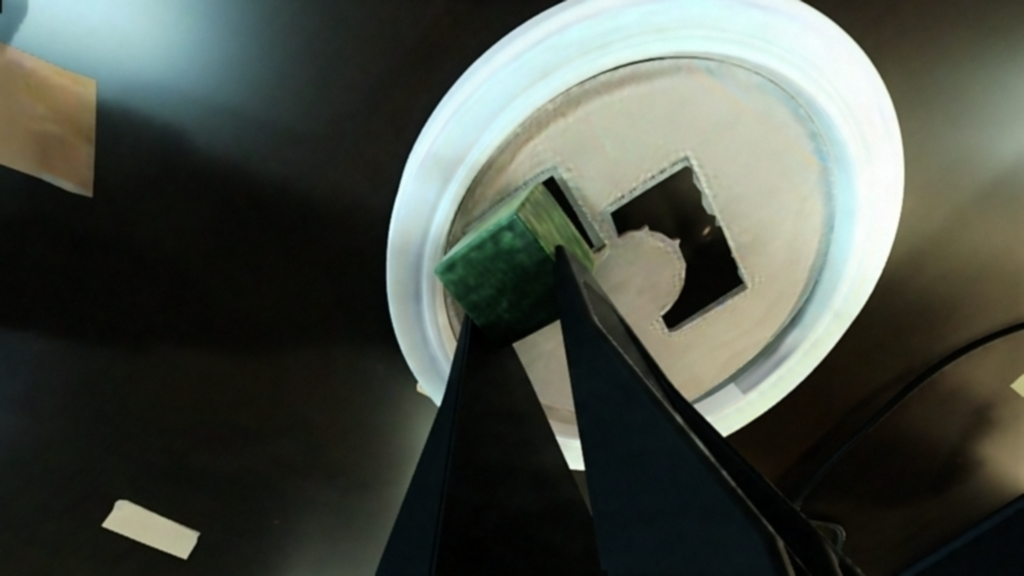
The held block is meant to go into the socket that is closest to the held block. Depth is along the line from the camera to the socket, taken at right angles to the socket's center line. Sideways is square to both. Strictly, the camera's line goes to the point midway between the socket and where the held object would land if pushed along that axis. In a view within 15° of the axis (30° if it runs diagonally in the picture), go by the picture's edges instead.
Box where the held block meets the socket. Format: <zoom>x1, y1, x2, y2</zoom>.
<zoom>400, 40, 680, 320</zoom>
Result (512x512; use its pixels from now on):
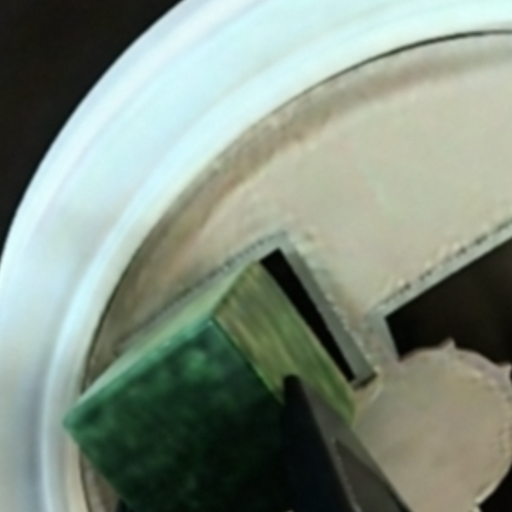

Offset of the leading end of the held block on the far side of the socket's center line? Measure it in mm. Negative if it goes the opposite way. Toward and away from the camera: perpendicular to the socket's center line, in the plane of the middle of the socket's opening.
-3

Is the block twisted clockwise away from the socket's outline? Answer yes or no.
No

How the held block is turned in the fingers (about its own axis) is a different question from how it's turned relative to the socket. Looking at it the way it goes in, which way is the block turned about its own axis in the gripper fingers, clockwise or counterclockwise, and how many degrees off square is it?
2° clockwise

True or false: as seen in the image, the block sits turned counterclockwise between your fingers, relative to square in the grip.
False

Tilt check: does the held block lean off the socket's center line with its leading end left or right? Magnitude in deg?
Right, 20°

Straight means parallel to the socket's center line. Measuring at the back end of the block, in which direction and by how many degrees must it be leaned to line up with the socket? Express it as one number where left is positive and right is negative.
-20°
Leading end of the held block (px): [239, 374]
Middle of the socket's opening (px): [247, 365]
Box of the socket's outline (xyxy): [108, 226, 378, 484]
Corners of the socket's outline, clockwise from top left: [108, 353], [281, 226], [378, 377], [218, 484]
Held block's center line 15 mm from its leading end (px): [219, 411]
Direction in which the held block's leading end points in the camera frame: [0.25, -0.46, 0.85]
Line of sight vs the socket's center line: 24°
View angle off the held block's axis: 25°
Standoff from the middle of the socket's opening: 9 mm
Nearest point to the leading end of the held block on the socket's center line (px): [256, 385]
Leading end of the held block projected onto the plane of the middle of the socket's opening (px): [231, 355]
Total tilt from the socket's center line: 22°
